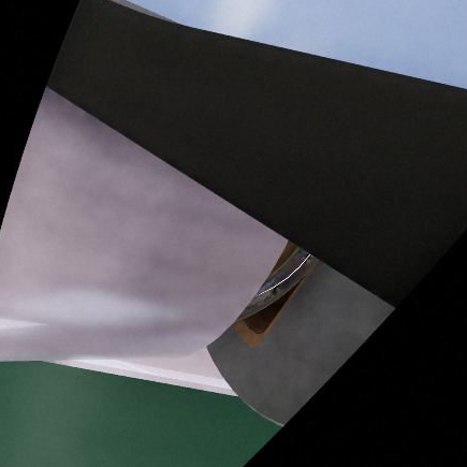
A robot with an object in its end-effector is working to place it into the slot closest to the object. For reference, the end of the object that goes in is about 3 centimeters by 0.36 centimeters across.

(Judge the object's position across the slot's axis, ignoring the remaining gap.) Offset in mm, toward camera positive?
4.1 mm
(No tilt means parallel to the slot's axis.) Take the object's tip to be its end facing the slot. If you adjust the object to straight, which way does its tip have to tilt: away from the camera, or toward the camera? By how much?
Toward the camera, 4 degrees
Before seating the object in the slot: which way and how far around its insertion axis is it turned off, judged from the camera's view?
counterclockwise 2°
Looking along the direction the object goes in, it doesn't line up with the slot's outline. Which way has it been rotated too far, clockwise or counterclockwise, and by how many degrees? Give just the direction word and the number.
counterclockwise 2
